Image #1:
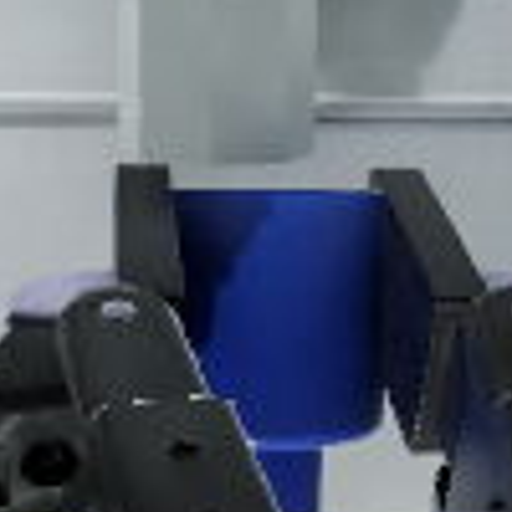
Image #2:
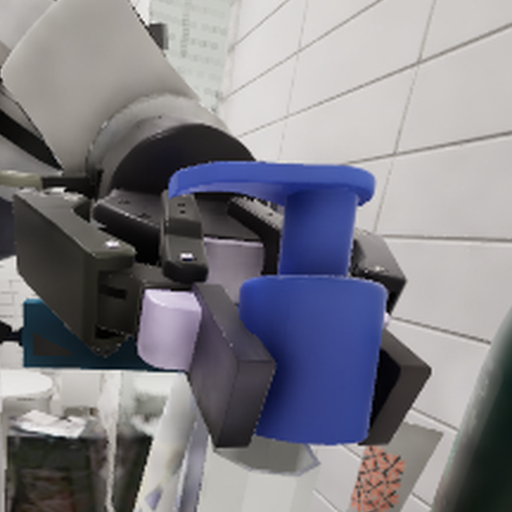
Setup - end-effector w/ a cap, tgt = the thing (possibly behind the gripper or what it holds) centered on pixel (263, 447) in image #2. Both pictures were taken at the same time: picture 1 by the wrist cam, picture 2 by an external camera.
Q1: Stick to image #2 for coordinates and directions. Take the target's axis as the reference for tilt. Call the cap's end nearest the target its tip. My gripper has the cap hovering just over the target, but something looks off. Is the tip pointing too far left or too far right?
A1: Too far right.
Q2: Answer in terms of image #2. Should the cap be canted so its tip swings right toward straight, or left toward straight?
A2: Left
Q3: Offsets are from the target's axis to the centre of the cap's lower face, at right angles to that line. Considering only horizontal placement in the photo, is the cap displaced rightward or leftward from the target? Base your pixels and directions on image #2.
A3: It's displaced rightward.
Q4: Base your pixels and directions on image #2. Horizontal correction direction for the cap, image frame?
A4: left
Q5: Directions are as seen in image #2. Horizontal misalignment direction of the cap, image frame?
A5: right
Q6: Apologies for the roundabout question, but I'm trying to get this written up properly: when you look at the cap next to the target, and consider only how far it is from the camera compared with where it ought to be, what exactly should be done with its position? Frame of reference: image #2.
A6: Move it closer to the camera
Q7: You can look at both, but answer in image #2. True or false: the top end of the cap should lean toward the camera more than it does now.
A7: True
